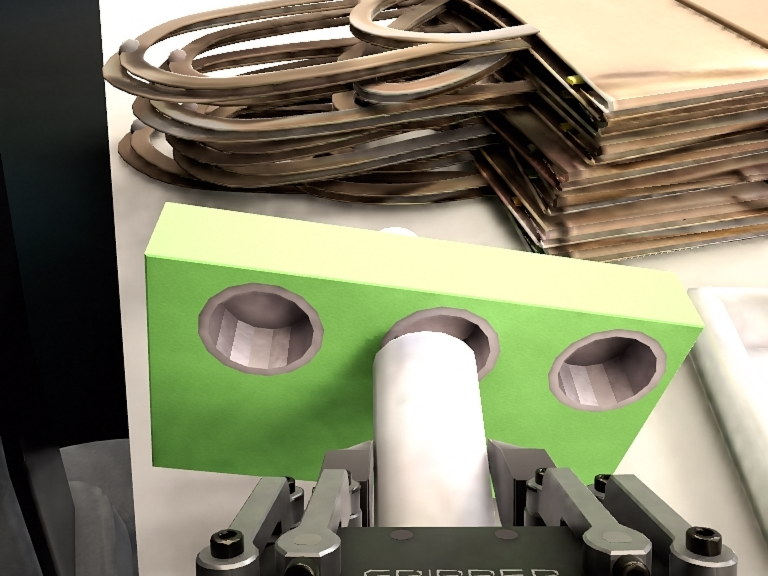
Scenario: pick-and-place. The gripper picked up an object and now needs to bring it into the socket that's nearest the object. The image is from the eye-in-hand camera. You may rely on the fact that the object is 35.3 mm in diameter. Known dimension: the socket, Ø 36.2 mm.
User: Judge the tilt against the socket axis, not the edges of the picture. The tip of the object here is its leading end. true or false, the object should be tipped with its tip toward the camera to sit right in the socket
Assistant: false
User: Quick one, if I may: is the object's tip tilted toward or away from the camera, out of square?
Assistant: Toward
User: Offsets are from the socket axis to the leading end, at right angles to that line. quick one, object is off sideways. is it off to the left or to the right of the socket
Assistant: to the left
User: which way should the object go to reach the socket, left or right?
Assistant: right
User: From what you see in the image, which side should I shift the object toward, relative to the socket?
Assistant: The right
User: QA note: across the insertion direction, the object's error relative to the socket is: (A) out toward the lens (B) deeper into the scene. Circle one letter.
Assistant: A
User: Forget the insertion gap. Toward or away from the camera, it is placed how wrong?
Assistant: Too much toward the camera
